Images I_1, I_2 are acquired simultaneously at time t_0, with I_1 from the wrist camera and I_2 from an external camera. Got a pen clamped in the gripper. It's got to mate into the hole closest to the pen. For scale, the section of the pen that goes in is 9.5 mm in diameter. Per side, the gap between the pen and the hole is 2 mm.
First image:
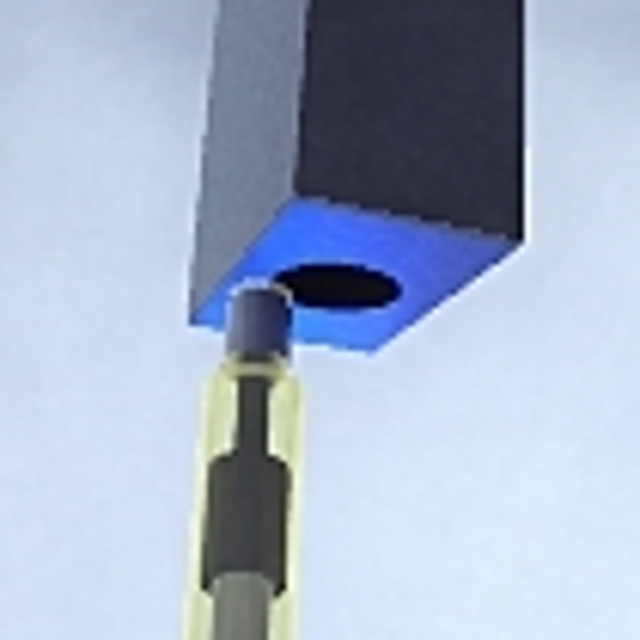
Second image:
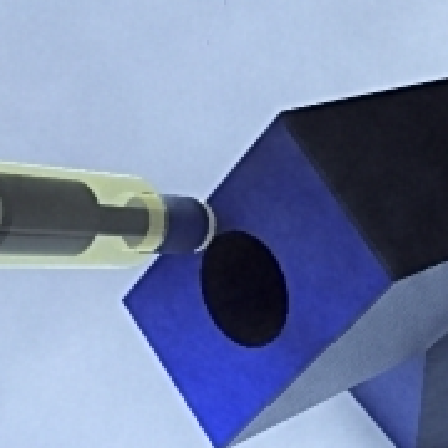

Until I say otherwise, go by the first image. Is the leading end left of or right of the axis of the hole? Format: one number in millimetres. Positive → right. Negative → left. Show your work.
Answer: Leading end at (260, 297), hole at (335, 288)
Gap along the axis ≈ 3.1 mm
Pushed straight in, it lands at (262, 267)
Its miss has a component of 73.5 px left
Scale that way ≈ 10.01 px/mm
Offset = 73.5 / 10.01 = 7.3 mm
So: -7.3
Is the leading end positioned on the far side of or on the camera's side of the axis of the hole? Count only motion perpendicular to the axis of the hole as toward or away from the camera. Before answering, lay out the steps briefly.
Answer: The first image: leading end at (260, 297), hole at (335, 288)
The second image: leading end at (192, 225), hole at (243, 289)
Let g be the gap along the axis, d the offset away from the first image's camera, and s the offset to the right in the first image
s ≈ -7.3 mm
In the first image it looks 1.2 mm out along the axis: 0.94 g + 0.35 d + 0.01 s = 1.2
In the second image it looks -8.6 mm across the axis (down is positive): 0.61 d + 0.79 s = -8.6
Solving: g = 3.1 mm, d = -4.6 mm
So: Camera's side
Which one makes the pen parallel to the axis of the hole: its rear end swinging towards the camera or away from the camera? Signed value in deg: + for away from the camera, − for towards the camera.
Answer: 18
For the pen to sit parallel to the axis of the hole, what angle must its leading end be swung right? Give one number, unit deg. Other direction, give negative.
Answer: 1
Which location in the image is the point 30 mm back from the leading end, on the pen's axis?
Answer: (243, 574)
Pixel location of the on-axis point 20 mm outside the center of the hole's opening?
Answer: (324, 481)
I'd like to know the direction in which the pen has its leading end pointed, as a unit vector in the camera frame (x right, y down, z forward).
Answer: [0.00, -0.89, 0.45]
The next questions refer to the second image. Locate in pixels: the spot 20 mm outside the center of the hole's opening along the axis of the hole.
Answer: (100, 340)
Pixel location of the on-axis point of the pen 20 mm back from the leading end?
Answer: (67, 218)
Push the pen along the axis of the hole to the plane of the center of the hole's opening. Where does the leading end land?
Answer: (213, 219)
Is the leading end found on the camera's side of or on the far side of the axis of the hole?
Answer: Far side
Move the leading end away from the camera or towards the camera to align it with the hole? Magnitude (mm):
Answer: Towards, 1.2 mm
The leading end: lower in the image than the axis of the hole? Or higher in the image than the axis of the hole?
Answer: Higher
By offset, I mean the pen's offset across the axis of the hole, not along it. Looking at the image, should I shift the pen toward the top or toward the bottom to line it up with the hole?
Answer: Shift it toward the bottom of the image.
